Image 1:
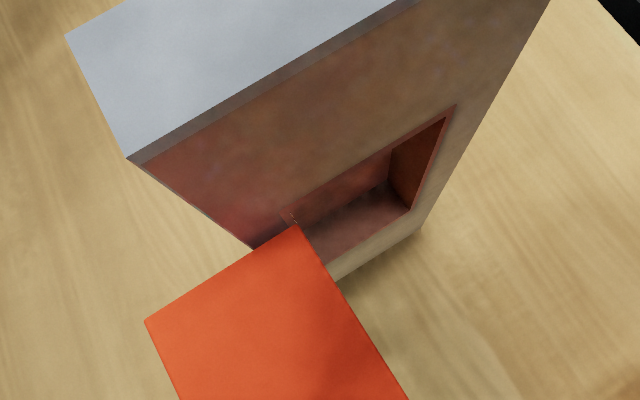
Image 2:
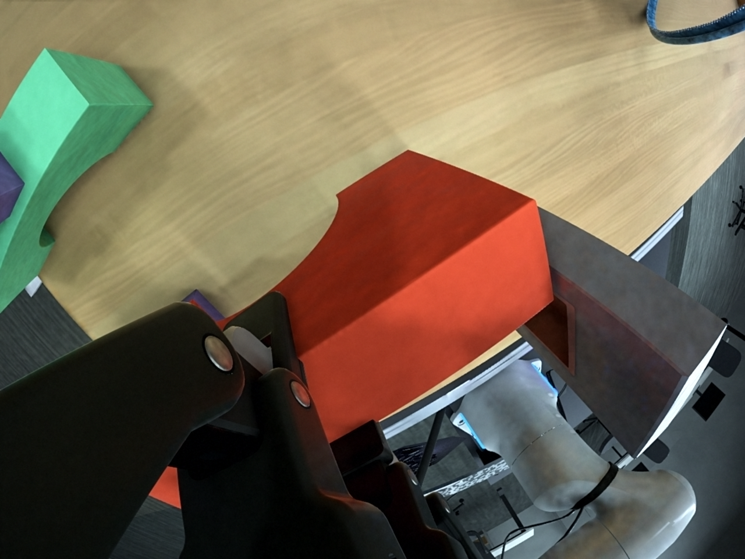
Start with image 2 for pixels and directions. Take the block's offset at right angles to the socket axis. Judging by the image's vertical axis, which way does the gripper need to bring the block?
Down
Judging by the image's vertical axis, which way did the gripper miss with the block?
Up
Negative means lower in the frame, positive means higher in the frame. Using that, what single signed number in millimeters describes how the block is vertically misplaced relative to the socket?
+30 mm
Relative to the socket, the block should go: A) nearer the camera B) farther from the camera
B
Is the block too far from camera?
No
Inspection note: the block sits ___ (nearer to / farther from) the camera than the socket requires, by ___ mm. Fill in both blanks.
Nearer to, 22 mm
